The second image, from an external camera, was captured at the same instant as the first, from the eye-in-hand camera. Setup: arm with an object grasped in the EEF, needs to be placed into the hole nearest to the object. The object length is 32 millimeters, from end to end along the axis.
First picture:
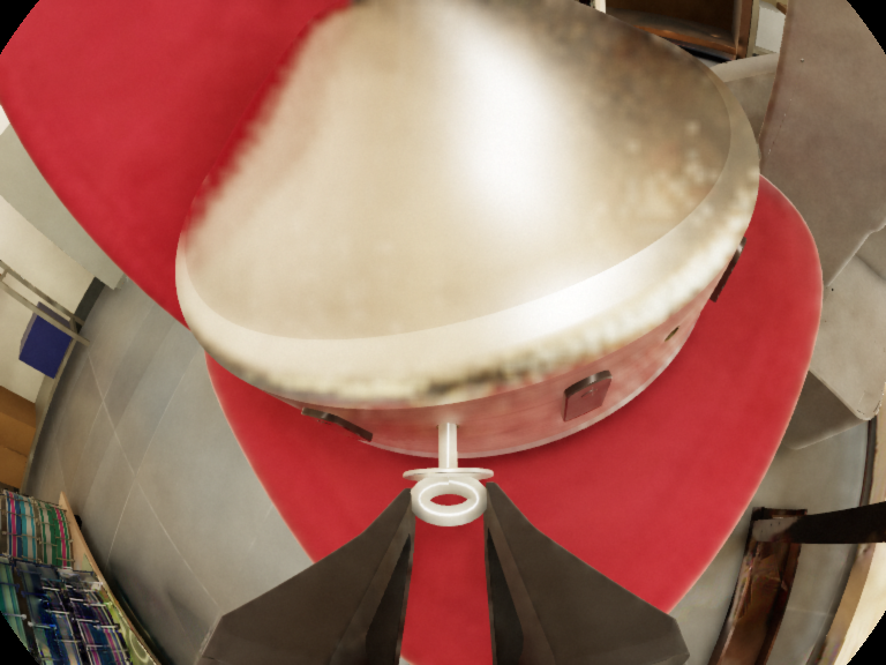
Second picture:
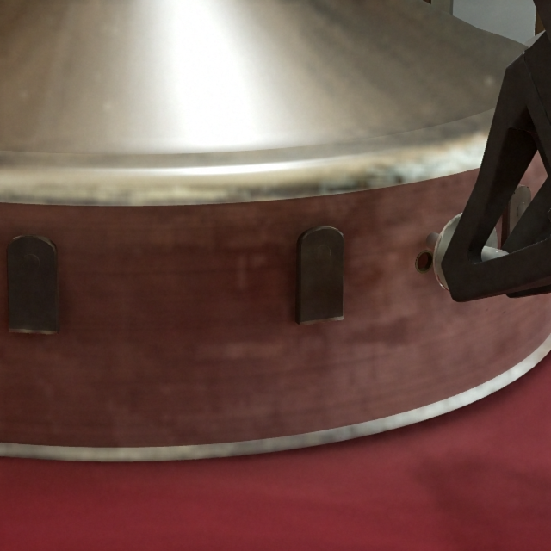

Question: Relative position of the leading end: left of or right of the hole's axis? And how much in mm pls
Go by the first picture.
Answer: Left, 0.2 mm
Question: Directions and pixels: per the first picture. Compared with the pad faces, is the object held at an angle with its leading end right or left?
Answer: Left
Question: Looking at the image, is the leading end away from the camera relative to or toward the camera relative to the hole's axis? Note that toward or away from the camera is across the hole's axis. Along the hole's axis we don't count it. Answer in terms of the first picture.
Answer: Toward
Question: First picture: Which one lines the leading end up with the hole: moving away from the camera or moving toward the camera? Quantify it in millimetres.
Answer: Away, 7.5 mm
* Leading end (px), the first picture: (447, 425)
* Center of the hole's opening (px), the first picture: (447, 427)
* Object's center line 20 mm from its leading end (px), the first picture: (448, 488)
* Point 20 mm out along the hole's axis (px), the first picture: (449, 487)
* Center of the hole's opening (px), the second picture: (425, 261)
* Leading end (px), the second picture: (431, 240)
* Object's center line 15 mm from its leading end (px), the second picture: (463, 251)
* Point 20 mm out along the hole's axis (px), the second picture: (467, 277)
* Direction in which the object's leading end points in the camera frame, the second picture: [-0.60, -0.25, 0.76]
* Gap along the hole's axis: 1.0 mm
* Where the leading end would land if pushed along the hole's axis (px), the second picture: (429, 239)
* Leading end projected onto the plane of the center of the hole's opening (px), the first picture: (447, 422)
